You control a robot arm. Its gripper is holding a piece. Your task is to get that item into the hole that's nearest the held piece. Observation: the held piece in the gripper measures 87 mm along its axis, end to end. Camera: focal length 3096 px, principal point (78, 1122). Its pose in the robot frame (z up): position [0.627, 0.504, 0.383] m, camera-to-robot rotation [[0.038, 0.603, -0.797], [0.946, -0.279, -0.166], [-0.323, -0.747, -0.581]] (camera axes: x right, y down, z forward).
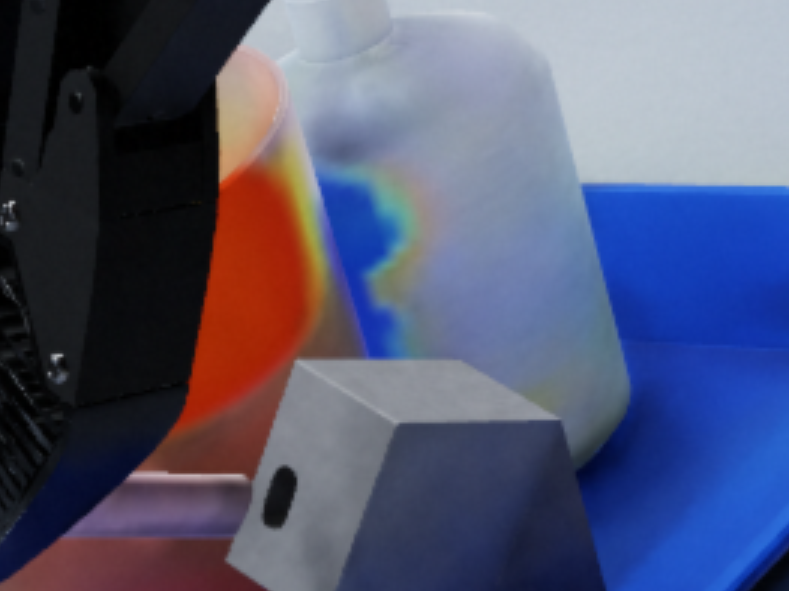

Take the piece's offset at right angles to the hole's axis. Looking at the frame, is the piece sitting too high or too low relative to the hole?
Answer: Too low
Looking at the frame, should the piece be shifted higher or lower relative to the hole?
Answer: Higher
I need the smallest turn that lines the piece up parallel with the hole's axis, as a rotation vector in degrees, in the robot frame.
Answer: [3, 1, -2]
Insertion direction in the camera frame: [0.71, -0.17, 0.69]
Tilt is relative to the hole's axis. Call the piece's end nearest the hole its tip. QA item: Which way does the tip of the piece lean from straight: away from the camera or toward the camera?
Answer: The tip leans 3° away from the camera.
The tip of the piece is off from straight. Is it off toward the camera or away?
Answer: away
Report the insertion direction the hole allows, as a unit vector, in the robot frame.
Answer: [-0.62, 0.60, -0.50]
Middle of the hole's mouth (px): (279, 498)
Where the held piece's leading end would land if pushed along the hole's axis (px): (291, 504)
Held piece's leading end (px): (241, 506)
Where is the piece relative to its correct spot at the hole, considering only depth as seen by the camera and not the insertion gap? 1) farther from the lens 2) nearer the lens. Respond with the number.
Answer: 2
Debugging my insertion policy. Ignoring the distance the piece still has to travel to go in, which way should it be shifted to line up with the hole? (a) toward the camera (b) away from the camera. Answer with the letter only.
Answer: b
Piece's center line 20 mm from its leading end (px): (173, 505)
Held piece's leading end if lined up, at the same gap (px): (229, 500)
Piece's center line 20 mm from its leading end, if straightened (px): (169, 509)
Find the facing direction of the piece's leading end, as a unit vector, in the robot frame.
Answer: [-0.64, 0.55, -0.54]
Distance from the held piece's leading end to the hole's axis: 3 mm
